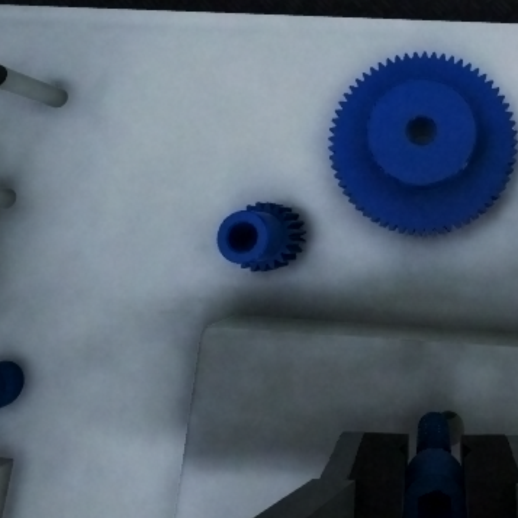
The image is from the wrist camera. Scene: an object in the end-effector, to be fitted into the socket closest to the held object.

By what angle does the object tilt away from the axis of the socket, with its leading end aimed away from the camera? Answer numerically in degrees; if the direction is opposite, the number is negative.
0
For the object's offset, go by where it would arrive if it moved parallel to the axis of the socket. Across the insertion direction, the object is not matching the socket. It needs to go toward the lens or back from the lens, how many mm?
Back from the lens, 3.8 mm.
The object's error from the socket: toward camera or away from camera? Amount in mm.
Toward camera, 3.8 mm.
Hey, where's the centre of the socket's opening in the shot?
x=448, y=428
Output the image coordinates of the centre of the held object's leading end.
x=433, y=427
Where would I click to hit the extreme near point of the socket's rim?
x=447, y=411
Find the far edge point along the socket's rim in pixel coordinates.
x=449, y=446
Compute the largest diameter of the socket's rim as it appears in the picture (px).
34 px
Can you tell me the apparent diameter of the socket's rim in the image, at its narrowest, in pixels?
31 px
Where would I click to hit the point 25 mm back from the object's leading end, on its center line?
x=434, y=500
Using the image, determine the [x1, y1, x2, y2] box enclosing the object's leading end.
[417, 410, 448, 444]
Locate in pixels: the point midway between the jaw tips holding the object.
x=434, y=464
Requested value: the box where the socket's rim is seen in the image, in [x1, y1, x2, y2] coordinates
[432, 411, 464, 446]
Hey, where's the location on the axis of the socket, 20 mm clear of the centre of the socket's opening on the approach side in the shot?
x=452, y=480
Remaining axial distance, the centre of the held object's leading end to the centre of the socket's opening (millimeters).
6.2 mm
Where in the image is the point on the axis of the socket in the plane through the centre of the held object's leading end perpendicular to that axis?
x=449, y=442
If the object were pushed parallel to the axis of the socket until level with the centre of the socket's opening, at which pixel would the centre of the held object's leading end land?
x=433, y=414
